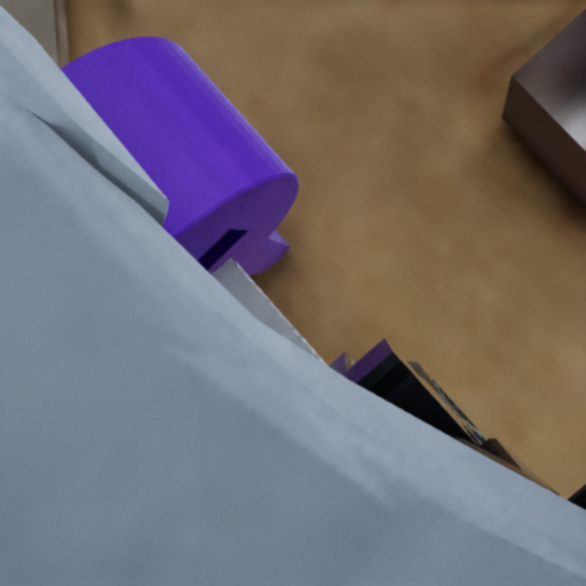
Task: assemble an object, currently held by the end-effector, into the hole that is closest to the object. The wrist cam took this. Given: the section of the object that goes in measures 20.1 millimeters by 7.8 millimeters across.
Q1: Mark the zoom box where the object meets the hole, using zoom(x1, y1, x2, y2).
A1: zoom(110, 160, 330, 380)
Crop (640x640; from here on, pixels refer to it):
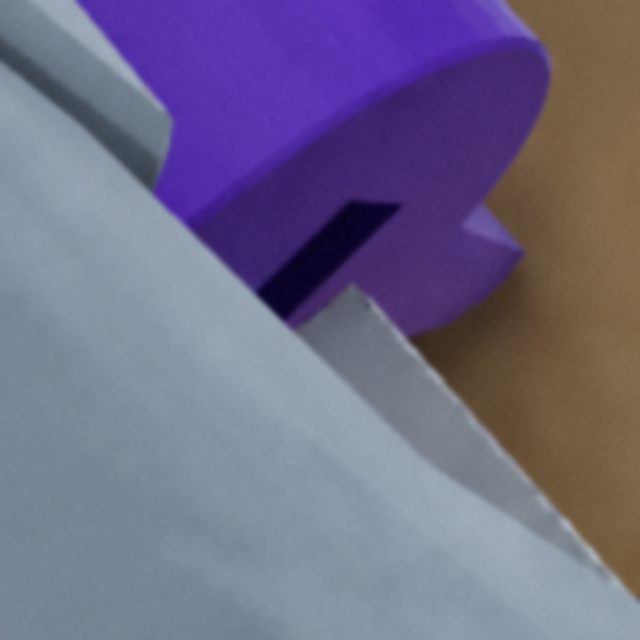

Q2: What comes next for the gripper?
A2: Tilt the object's back end 4° further from the camera, pivoting on its leading end. Turn it 13° anticlockwise, as seen from its back end. Move the object 0.003 m to the right and 0.003 m further from the camera. Then slide it straight in.

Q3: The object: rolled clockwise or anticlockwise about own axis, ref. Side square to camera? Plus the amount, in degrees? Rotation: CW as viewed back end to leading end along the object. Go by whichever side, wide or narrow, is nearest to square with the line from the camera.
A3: 7° anticlockwise
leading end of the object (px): (261, 370)
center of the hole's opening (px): (268, 309)
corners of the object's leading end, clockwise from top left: (150, 449), (345, 276), (367, 294), (182, 459)
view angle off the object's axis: 74°
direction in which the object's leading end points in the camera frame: [-0.65, -0.74, 0.18]
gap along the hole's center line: 0.004 m
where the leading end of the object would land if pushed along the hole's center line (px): (228, 331)
